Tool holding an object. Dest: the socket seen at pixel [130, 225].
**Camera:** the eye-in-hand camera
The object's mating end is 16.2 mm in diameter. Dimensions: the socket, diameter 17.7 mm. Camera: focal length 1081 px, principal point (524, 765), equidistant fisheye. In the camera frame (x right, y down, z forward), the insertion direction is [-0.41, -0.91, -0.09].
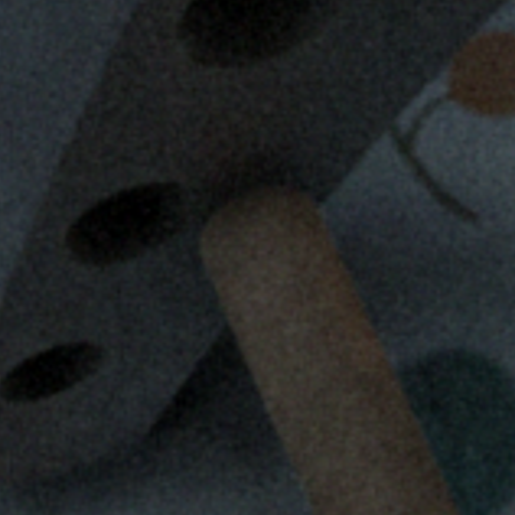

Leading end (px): (247, 206)
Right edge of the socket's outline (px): (195, 196)
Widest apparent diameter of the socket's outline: 141 px
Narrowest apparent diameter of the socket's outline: 66 px
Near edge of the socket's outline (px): (113, 194)
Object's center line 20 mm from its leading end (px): (302, 329)
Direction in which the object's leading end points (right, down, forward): [-0.42, -0.91, -0.07]
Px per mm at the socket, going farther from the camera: 3.7
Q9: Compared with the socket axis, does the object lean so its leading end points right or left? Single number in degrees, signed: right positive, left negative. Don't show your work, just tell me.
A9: 0
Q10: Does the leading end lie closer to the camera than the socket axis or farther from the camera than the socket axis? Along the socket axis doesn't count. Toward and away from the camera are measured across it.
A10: Farther
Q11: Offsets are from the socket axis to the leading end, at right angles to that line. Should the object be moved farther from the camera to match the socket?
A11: No
